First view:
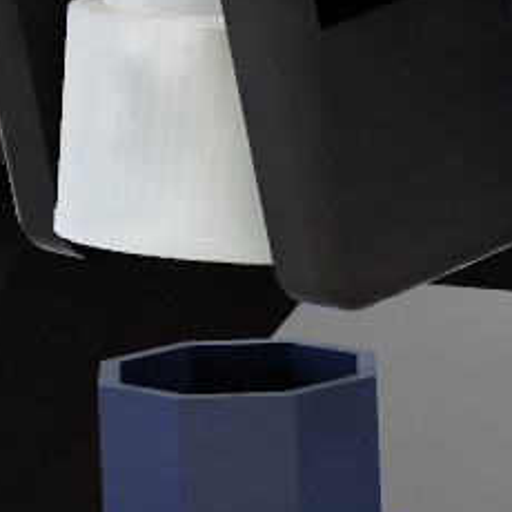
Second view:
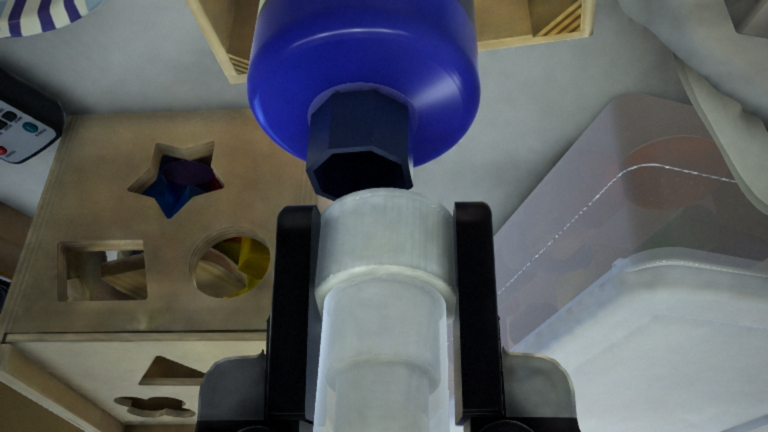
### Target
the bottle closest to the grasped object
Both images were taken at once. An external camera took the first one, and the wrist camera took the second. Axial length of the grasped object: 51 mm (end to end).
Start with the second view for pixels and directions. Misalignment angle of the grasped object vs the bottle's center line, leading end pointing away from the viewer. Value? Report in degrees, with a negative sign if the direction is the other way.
6

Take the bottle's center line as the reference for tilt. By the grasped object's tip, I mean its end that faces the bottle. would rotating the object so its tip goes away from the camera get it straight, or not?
no

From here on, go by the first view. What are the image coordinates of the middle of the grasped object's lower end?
[243, 240]

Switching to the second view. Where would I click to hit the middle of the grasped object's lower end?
[387, 232]

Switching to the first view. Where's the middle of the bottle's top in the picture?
[238, 367]

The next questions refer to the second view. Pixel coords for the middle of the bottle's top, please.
[360, 178]

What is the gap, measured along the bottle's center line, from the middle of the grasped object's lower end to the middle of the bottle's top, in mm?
10.8

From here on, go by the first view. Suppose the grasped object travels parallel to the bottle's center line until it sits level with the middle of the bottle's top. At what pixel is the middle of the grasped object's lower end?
[248, 385]

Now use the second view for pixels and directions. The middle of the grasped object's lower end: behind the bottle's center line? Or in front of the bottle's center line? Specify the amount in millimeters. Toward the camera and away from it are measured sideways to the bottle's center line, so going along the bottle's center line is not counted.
2.9 mm behind

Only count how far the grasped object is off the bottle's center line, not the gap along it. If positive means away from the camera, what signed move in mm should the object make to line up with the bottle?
-2.9 mm

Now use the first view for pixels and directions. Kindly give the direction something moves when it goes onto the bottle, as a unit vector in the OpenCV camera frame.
[0.04, 0.98, 0.17]

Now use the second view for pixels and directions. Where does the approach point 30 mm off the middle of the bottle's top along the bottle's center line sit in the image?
[354, 315]

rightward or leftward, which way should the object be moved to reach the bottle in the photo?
leftward

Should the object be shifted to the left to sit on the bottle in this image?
Yes

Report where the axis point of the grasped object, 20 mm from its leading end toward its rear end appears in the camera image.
[384, 321]

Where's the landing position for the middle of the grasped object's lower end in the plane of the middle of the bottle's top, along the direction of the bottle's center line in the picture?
[387, 187]

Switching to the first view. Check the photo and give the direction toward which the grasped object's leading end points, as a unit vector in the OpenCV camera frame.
[-0.05, 0.99, 0.10]

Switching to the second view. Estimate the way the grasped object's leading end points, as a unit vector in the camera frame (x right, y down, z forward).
[0.02, -0.78, 0.62]

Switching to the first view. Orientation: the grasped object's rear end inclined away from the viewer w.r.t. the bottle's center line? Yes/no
Yes
